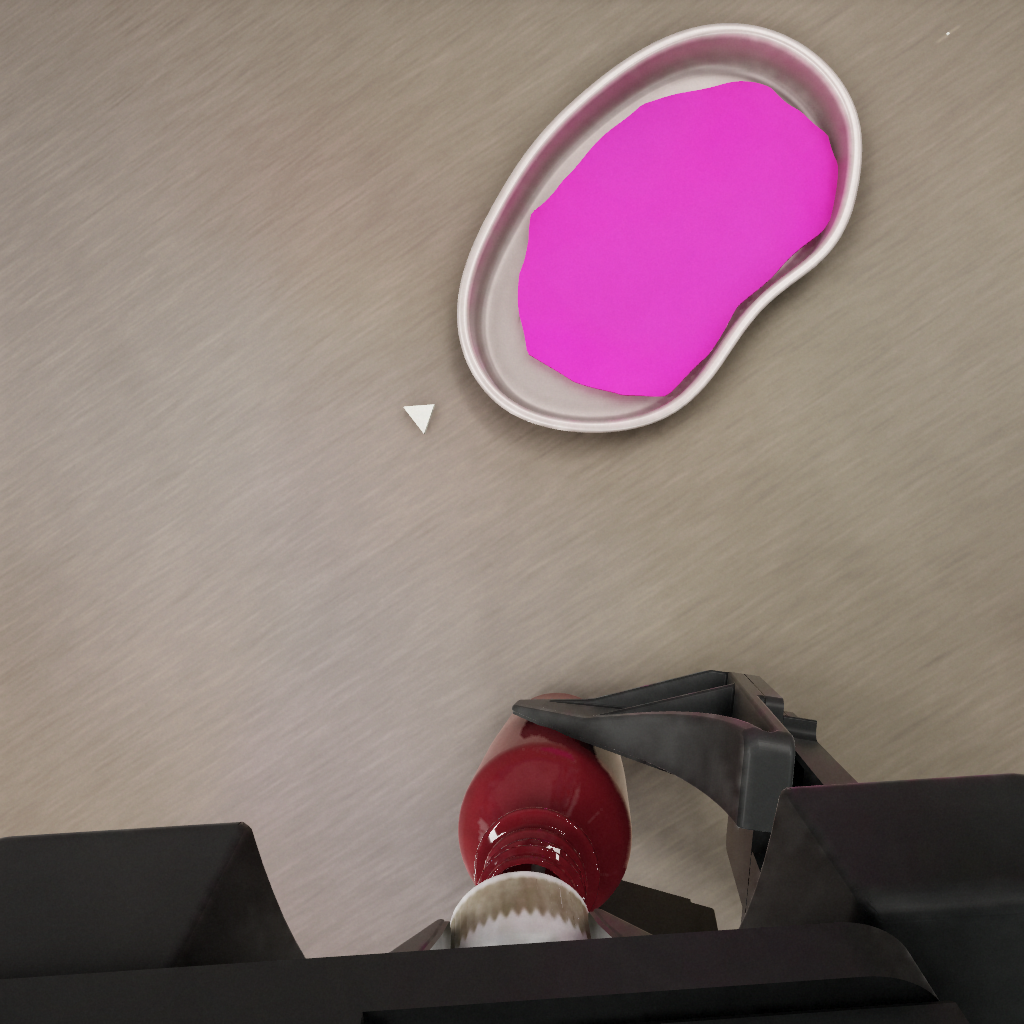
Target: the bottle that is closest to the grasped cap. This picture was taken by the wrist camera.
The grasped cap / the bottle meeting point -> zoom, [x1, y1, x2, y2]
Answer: [280, 674, 630, 1024]
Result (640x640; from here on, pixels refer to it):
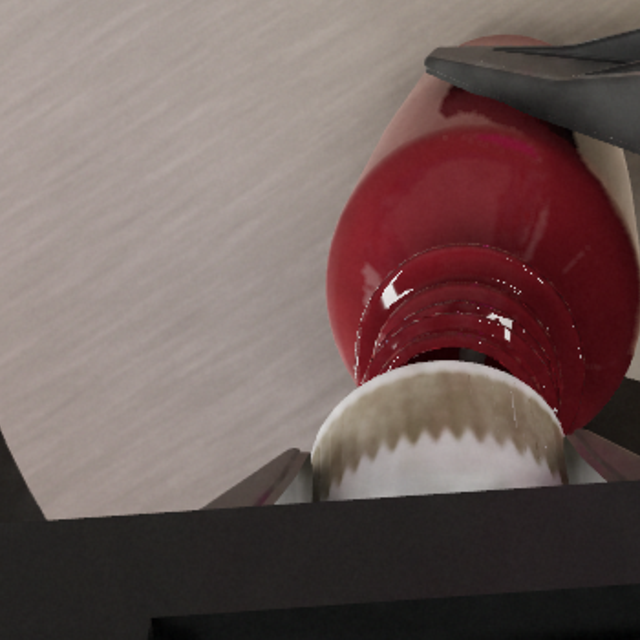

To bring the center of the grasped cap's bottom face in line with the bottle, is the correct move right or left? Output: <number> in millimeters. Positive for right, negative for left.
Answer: 1.2

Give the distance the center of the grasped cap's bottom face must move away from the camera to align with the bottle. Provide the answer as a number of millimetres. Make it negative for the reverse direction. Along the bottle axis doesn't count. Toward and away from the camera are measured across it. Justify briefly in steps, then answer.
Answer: Leading end at [439, 467], bottle at [455, 433]
Gap along the axis ≈ 17.3 mm
Pushed straight on, it lands at [453, 397]
Its miss has a component of 34.2 px toward the camera
Scale that way ≈ 7.9 px/mm
Offset = 34.2 / 7.9 = 4.3 mm
=> 4.3

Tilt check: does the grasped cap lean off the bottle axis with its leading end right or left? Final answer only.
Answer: Left

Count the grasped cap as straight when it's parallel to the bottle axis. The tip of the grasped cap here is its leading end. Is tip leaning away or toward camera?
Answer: toward
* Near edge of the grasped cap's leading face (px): [469, 360]
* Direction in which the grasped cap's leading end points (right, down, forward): [-0.06, -0.25, 0.97]
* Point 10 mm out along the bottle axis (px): [447, 474]
